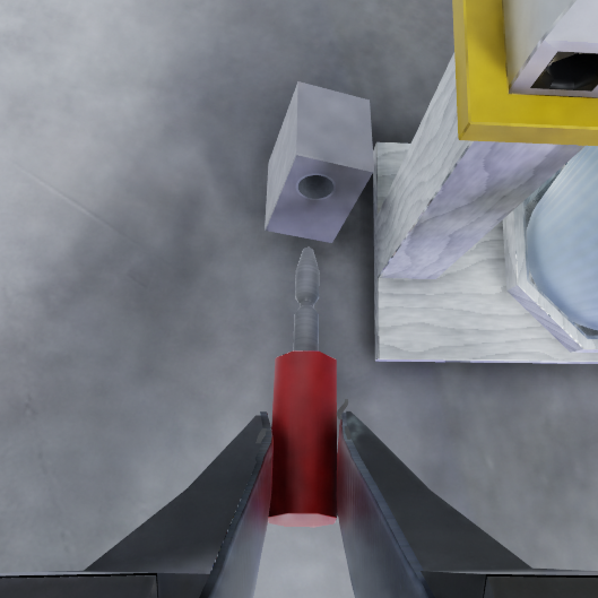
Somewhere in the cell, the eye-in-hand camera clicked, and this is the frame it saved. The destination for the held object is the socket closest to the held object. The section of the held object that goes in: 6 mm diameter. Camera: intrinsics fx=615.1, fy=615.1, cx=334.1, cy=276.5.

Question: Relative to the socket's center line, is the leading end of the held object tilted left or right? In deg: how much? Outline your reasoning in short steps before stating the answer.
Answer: Leading end at (308, 249)
50 mm back along its center line: (303, 438)
If it were straight, that would be at (306, 438)
The difference has a component of 2.4 px left
At about 4.6 px/mm, that's 2.4 / 4.6 = 0.5 mm
Its tail end leans asin(0.5 / 50) = 1° that way, so its leading end points right
Answer: right, 1°
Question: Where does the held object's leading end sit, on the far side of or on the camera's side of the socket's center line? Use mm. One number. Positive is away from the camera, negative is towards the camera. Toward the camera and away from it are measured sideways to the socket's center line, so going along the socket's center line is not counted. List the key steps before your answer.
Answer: Leading end at (308, 249), socket at (315, 187)
Gap along the axis ≈ 23.8 mm
Pushed straight in, it lands at (308, 180)
Its miss has a component of 6.8 px towards the camera
Scale that way ≈ 2.34 px/mm
Offset = 6.8 / 2.34 = 2.9 mm
Answer: -2.9
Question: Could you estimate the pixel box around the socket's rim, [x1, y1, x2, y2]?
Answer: [298, 175, 333, 198]
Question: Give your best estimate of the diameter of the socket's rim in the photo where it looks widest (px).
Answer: 36 px
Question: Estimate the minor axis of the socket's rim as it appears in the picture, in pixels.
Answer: 23 px
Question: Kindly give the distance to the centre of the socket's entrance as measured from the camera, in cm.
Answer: 17.8 cm
